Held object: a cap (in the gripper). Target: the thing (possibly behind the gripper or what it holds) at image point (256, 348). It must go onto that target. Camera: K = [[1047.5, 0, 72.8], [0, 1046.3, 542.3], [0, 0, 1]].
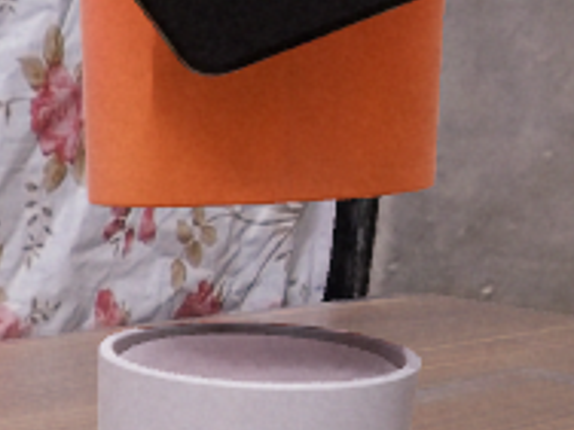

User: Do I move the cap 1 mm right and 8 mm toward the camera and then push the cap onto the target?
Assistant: Not yet. Swing the cap's upper end 4° right, pivoting on its bottom. Then make that move, and guide it straight on.
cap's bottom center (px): (255, 193)
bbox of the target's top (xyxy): [99, 320, 418, 384]
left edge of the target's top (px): (99, 340)
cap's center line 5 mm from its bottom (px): (256, 127)
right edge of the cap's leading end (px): (432, 184)
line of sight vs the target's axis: 79°
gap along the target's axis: 11 mm
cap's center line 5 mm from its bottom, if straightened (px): (261, 127)
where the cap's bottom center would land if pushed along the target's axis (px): (245, 330)
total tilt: 4°
